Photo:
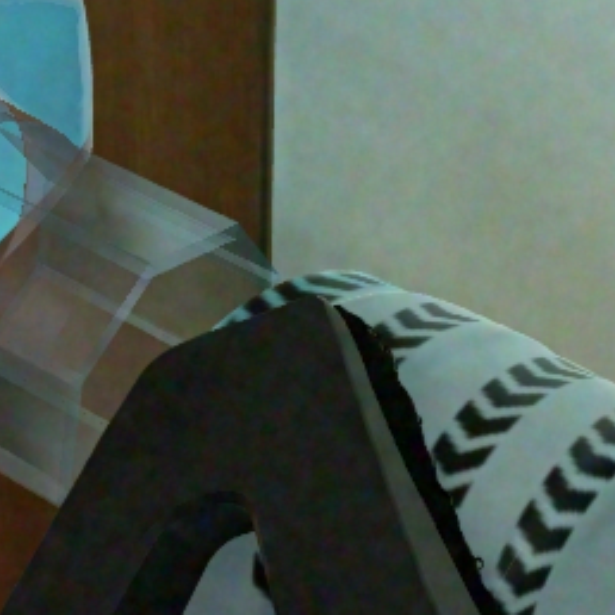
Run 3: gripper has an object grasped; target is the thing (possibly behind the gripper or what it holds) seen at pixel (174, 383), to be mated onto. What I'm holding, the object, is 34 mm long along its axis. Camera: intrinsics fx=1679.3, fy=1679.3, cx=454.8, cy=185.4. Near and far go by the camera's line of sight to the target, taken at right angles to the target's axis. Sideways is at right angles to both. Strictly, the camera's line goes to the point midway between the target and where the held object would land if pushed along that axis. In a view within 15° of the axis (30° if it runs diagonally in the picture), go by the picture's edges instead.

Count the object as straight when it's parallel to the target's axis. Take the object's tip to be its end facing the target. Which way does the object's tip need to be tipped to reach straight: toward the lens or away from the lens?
Toward the lens, by 18.6°.
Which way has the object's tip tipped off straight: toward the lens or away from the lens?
Away from the lens, by 18.6°.
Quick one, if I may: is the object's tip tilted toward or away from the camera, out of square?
Away
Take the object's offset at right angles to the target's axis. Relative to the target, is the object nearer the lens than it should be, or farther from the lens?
Farther
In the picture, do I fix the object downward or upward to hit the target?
Fix it upward in the picture.
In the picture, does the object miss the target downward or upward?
It misses downward in the picture.
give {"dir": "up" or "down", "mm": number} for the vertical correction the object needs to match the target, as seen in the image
{"dir": "up", "mm": 1.7}
